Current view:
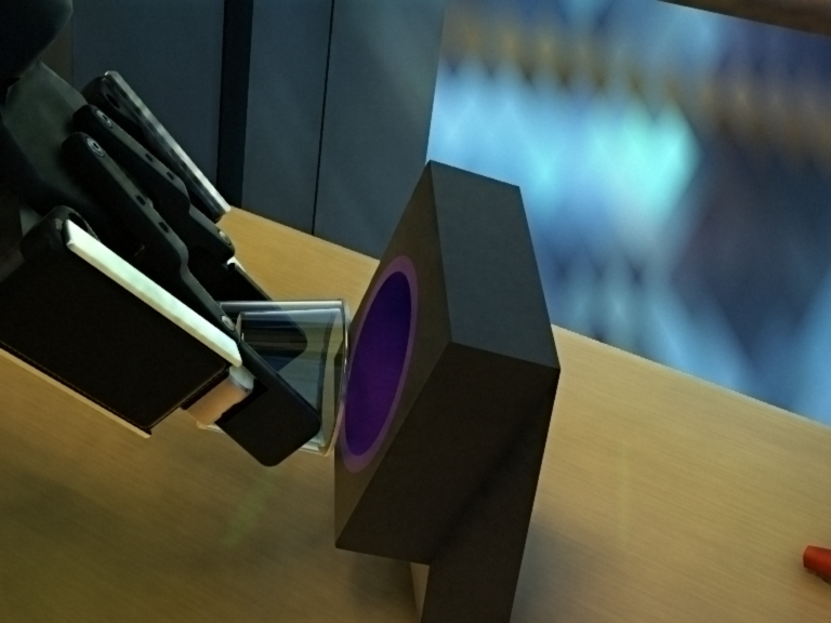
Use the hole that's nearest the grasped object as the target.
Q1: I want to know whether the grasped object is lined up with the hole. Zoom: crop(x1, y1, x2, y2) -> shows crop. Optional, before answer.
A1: crop(120, 223, 520, 623)
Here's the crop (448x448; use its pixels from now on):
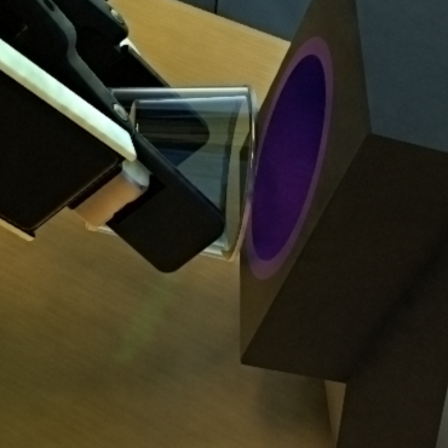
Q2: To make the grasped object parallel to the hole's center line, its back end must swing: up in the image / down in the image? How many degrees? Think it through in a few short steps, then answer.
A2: Leading end at (240,172)
10 mm back along its center line: (204,169)
If it were straight, that would be at (206,164)
The difference has a component of 4.7 px down in the image
At about 3.63 px/mm, that's 4.7 / 3.63 = 1.3 mm
Its back end leans asin(1.3 / 10) = 7° that way, so its leading end points up in the image
=> up, 7 degrees
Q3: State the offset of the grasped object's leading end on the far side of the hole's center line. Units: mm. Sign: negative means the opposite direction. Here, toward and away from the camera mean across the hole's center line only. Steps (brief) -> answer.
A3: Leading end at (240,172), hole at (286,156)
Gap along the axis ≈ 4.9 mm
Pushed straight in, it lands at (257,176)
Its miss has a component of 23.8 px away from the camera
Scale that way ≈ 0.95 px/mm
Offset = 23.8 / 0.95 = 25.1 mm
=> 25.1
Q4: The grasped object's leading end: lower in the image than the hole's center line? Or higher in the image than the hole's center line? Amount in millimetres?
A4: lower, 7.1 mm
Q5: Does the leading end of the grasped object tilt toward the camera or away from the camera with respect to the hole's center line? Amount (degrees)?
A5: toward, 4 degrees
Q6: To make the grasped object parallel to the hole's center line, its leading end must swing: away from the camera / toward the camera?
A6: away
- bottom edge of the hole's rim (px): (261,260)
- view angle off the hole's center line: 75 degrees
